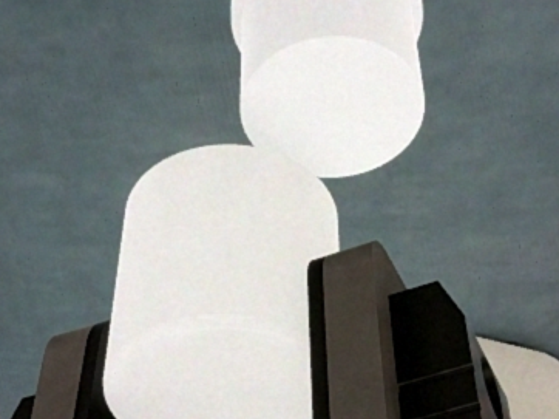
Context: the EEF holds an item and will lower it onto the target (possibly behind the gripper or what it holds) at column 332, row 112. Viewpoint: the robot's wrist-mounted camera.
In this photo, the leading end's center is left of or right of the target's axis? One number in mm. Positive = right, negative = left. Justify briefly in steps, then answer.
Leading end at [232, 222], target at [332, 112]
Gap along the axis ≈ 6.7 mm
Pushed straight on, it lands at [233, 180]
Its miss has a component of 98.8 px left
Scale that way ≈ 8.91 px/mm
Offset = 98.8 / 8.91 = 11.1 mm
Final answer: -11.1
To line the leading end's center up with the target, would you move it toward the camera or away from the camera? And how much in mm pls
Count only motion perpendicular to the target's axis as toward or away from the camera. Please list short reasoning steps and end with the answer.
Leading end at [232, 222], target at [332, 112]
Gap along the axis ≈ 6.7 mm
Pushed straight on, it lands at [233, 180]
Its miss has a component of 68.1 px away from the camera
Scale that way ≈ 6.65 px/mm
Offset = 68.1 / 6.65 = 10.2 mm
Final answer: Toward, 10.2 mm
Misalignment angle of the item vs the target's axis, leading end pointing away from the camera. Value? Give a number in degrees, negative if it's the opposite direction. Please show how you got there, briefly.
If it were straight, the item would be seen about 46° from end-on
It's seen about 46° from end-on
Its back end leans 46 - 46 = 0°
Final answer: 0
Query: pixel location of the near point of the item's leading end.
[228, 143]
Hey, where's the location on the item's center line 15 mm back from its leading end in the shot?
[227, 327]
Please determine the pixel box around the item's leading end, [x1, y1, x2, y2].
[125, 143, 337, 290]
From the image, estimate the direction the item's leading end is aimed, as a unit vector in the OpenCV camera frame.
[-0.03, -0.73, 0.68]
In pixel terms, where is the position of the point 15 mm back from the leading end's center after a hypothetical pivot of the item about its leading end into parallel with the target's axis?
[228, 327]
